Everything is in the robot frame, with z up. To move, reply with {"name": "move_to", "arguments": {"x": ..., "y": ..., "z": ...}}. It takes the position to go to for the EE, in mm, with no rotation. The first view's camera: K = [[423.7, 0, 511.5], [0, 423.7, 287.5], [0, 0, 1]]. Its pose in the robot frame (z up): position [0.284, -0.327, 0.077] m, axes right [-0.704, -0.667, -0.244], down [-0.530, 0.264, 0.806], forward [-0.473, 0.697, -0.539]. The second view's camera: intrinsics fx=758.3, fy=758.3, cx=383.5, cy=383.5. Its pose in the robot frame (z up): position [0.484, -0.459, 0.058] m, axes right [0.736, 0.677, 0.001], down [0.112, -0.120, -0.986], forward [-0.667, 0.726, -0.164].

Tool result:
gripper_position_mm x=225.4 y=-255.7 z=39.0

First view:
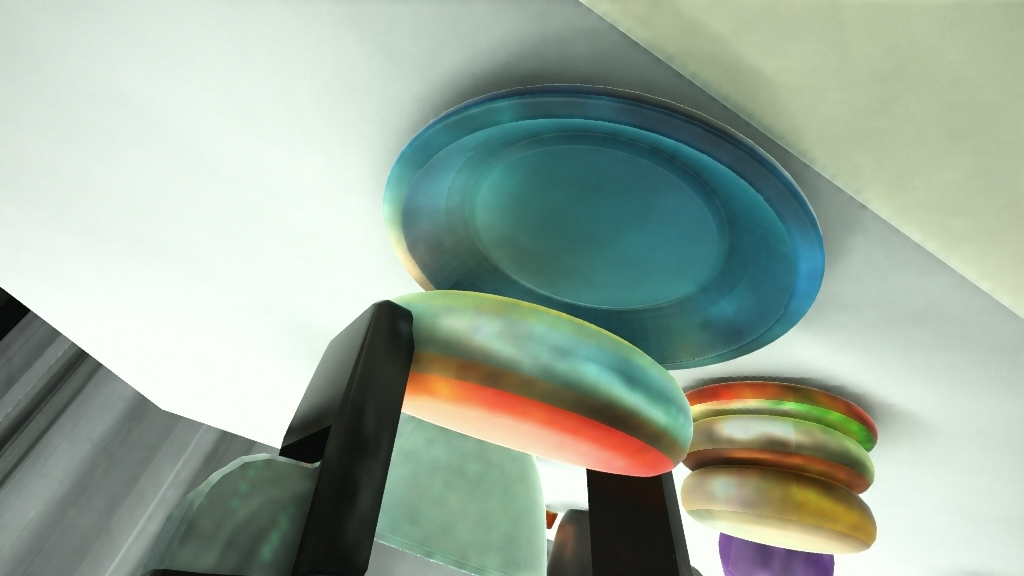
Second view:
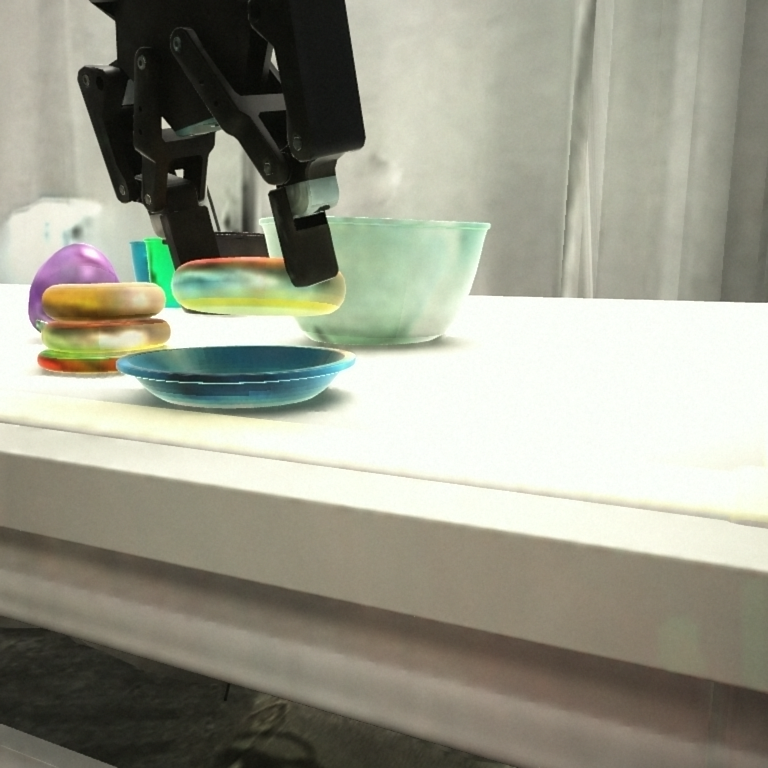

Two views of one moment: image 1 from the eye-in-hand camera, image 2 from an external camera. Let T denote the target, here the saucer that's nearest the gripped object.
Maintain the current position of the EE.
{"name": "move_to", "arguments": {"x": 225.4, "y": -255.7, "z": 39.0}}
